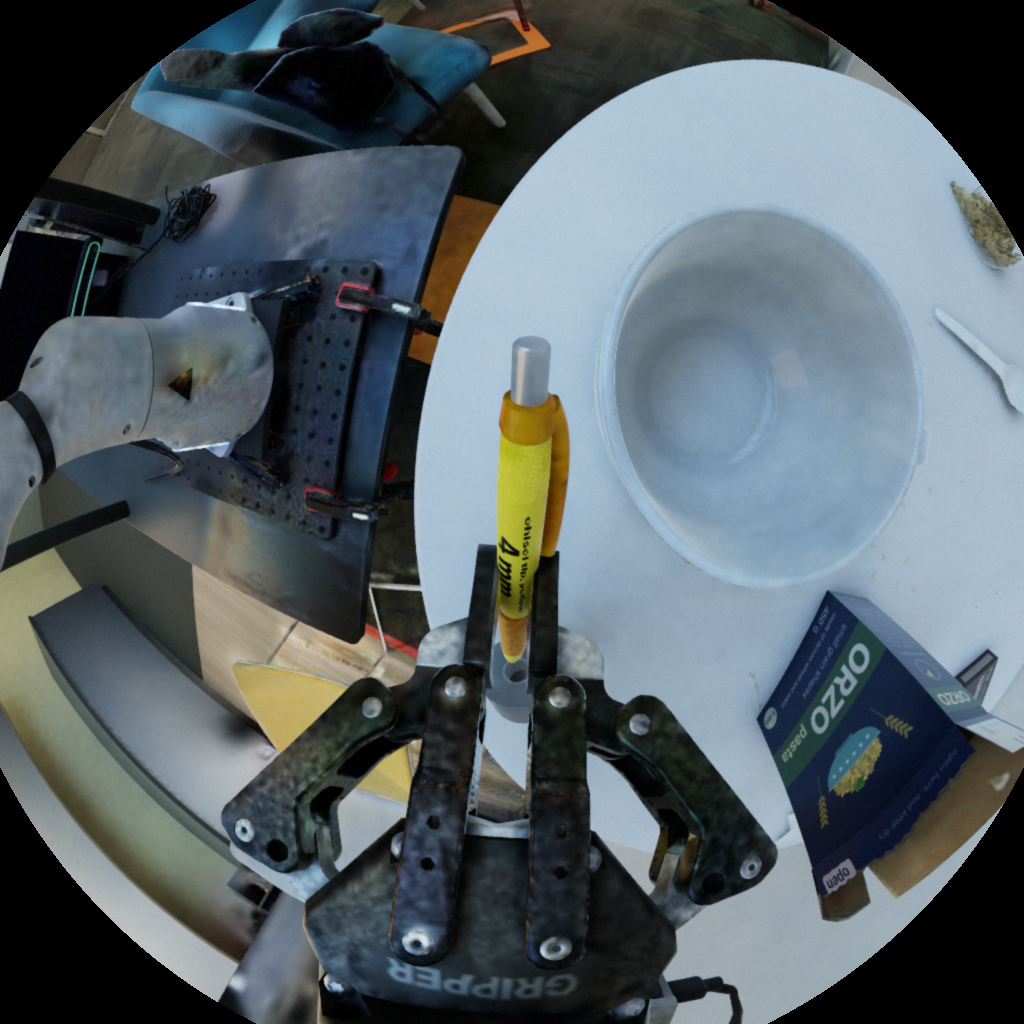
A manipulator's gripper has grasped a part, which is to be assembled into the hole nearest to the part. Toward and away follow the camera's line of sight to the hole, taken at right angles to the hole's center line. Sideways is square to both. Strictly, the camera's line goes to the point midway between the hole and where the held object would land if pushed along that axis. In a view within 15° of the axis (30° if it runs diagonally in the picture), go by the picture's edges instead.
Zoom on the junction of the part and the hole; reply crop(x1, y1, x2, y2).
crop(450, 610, 550, 710)
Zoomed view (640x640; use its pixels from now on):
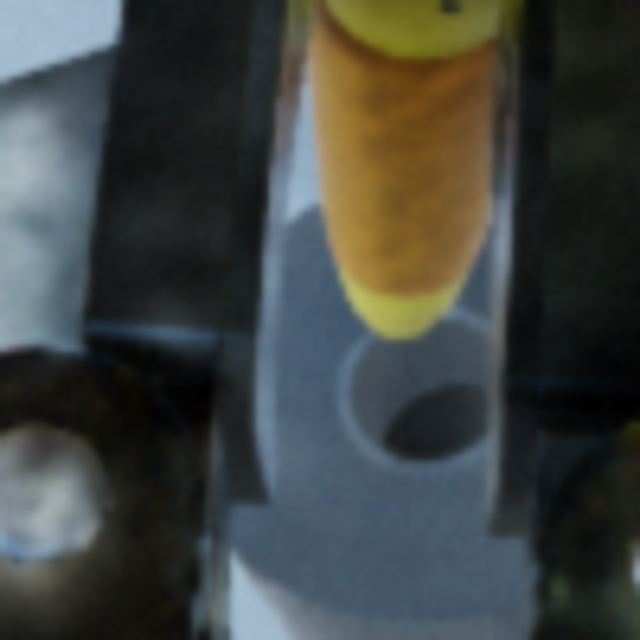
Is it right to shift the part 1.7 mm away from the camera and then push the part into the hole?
Not yet. That move goes the wrong way. Tilt the part's back end 8.7° left and 8.2° away from the camera, pivoting on its leading end. Shift the part 1.7 mm towards the camera. Then guide it straight in.
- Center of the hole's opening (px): (429, 388)
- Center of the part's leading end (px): (399, 307)
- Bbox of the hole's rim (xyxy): [349, 316, 509, 461]
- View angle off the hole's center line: 25.1°
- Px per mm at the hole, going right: 13.9
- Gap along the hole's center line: 10.4 mm
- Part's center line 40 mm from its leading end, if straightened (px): (276, 8)
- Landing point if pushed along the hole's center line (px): (424, 366)
